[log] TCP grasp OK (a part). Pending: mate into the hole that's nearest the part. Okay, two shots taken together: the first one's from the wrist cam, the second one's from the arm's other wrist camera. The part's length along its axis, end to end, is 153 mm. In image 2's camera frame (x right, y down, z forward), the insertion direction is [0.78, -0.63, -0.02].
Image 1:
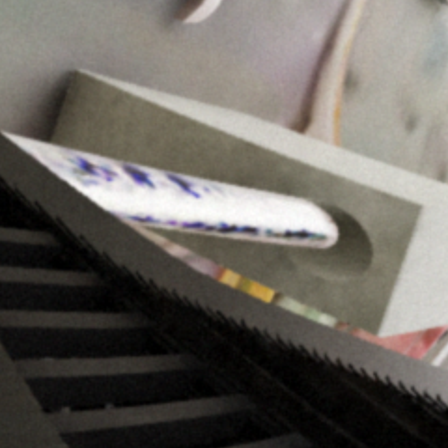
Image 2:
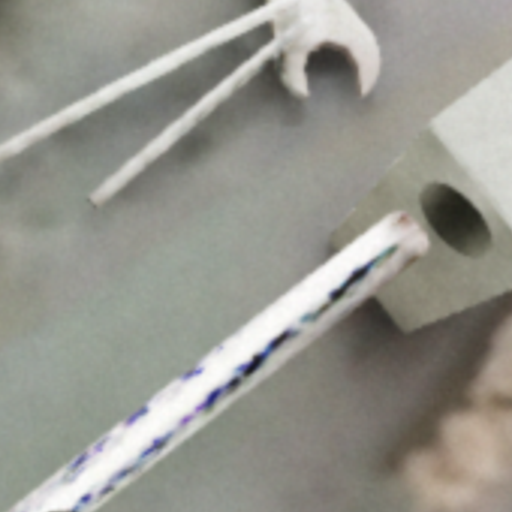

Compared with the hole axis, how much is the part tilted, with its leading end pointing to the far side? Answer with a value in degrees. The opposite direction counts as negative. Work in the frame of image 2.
-6
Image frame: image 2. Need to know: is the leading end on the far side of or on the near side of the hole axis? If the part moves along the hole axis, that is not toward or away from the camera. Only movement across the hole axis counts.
Far side
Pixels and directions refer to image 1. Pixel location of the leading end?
[306, 222]
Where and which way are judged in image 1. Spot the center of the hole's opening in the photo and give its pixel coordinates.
[321, 239]
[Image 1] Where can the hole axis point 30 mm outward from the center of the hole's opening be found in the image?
[208, 233]
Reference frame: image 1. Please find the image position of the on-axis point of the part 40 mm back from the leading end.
[113, 188]
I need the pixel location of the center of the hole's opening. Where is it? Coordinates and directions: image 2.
[454, 220]
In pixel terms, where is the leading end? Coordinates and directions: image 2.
[412, 230]
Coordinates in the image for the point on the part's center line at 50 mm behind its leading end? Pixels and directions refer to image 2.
[85, 483]
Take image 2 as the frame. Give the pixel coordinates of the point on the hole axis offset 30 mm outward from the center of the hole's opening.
[263, 374]
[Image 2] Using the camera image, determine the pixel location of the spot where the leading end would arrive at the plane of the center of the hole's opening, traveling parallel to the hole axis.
[441, 207]
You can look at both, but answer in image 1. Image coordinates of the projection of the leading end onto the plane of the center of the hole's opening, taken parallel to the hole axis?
[321, 223]
